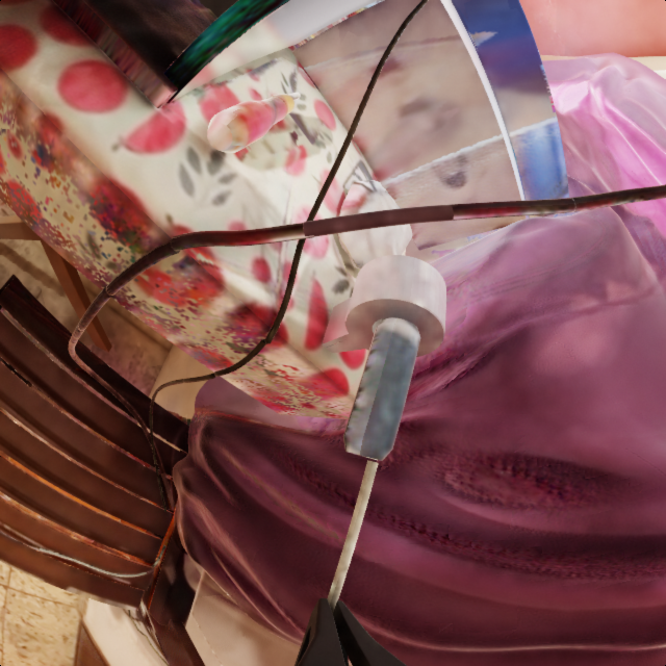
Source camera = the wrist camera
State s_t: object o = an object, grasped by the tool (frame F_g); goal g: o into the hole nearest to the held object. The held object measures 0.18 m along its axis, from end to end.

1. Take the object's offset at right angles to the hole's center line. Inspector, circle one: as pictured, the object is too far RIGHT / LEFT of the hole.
Right
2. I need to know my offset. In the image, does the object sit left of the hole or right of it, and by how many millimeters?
Right of it, 2 mm
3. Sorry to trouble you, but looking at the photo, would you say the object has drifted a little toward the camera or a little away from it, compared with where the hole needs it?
toward
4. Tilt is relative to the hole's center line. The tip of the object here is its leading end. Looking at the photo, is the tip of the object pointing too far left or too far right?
It's pointing too far right.
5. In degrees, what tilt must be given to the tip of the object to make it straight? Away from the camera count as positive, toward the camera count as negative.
+11°
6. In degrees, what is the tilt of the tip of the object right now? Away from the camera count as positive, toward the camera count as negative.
-11°
